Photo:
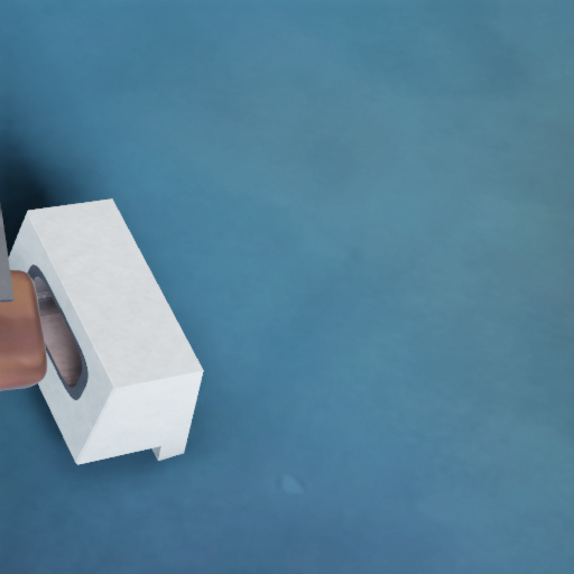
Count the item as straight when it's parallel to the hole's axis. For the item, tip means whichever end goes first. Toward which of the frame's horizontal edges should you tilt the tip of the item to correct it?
Toward the top edge
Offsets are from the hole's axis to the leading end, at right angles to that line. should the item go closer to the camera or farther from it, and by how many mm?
farther from the camera, 11 mm
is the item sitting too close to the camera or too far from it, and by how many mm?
too close to the camera, 11 mm
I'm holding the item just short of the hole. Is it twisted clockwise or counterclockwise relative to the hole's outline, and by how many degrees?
Clockwise, 23.1 degrees.
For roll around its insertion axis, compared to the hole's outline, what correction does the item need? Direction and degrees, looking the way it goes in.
Counterclockwise 23.1°
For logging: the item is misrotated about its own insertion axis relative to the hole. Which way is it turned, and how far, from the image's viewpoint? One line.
clockwise 23.1 degrees
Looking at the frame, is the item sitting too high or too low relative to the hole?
Too high
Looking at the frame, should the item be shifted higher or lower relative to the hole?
Lower
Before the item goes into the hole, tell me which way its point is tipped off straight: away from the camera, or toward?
Away
